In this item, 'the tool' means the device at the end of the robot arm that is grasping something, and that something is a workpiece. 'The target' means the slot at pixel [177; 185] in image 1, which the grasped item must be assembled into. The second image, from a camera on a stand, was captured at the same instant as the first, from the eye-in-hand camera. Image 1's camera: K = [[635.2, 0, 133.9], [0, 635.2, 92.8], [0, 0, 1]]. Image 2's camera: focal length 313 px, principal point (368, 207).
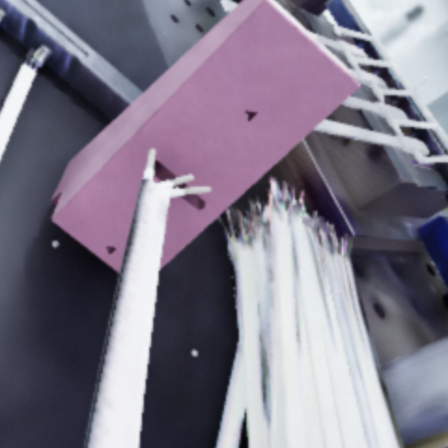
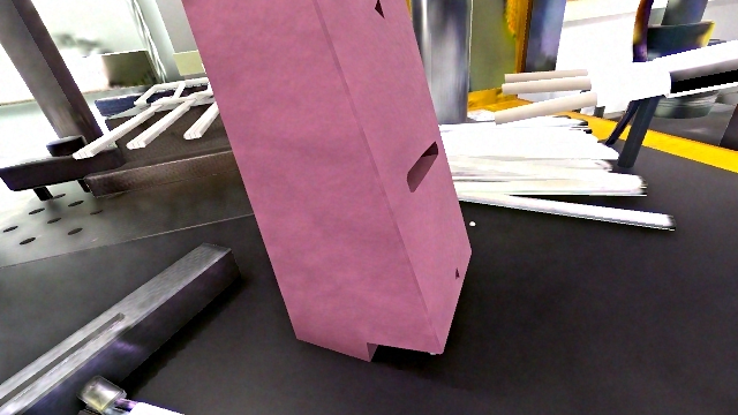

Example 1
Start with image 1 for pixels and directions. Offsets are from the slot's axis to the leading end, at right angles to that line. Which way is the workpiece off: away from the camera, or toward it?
toward

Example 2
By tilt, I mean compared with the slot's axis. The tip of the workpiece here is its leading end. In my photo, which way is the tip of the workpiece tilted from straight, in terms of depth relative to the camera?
Toward the camera

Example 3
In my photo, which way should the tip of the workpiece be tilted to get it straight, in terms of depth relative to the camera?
Away from the camera

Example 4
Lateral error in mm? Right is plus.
1.0 mm

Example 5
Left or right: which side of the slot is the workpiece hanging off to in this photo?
right
